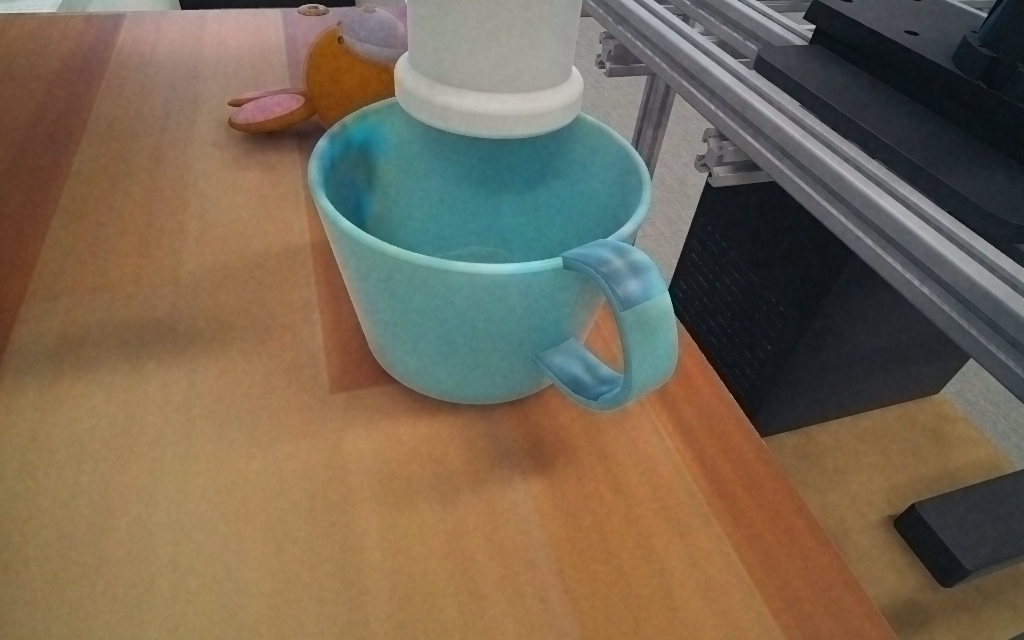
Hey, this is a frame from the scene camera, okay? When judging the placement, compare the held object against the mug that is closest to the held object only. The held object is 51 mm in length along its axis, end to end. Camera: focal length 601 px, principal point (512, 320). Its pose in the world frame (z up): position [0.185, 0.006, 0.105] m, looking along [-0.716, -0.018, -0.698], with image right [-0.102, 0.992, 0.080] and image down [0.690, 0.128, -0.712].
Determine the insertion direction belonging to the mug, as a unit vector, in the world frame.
[0.00, 0.00, -1.00]

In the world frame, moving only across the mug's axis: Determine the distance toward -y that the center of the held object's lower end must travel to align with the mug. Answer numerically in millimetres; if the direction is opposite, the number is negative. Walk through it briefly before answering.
Move to the right ≈ -0.2 mm, along [-0.11, 0.99, 0.00]
Move further from the camera ≈ 0.0 mm, along [-0.99, -0.11, 0.00]
y: -0.2 × 0.99 + 0.0 × -0.11 = -0.2 mm
Final answer: 0.2

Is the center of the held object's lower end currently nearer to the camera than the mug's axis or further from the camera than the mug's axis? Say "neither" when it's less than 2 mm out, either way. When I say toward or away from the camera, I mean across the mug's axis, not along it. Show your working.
Lower end at (488, 100), mug at (483, 160)
Gap along the axis ≈ 10.9 mm
Pushed straight in, it lands at (485, 161)
Its miss has a component of 0.1 px nearer to the camera
Scale that way ≈ 2.95 px/mm
Offset = 0.1 / 2.95 = 0.0 mm
Final answer: neither

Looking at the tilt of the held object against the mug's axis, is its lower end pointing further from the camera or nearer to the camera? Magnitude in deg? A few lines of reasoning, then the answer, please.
Lower end at (488, 100)
10 mm back along its center line: (492, 34)
If it were straight, that would be at (492, 35)
The difference has a component of 1.2 px further from the camera
At about 2.42 px/mm, that's 1.2 / 2.42 = 0.5 mm
Its tail end leans asin(0.5 / 10) = 3° that way, so its lower end points nearer to the camera
Final answer: Nearer, 3 degrees

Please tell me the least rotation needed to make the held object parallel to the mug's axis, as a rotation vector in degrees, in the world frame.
[0, 3, 0]
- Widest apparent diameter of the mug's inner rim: 324 px
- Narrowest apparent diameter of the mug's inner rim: 168 px
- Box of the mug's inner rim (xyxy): [319, 91, 642, 260]
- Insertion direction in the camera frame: [-0.08, 0.71, 0.70]
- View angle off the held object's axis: 68 degrees
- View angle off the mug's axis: 60 degrees
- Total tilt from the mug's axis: 3 degrees
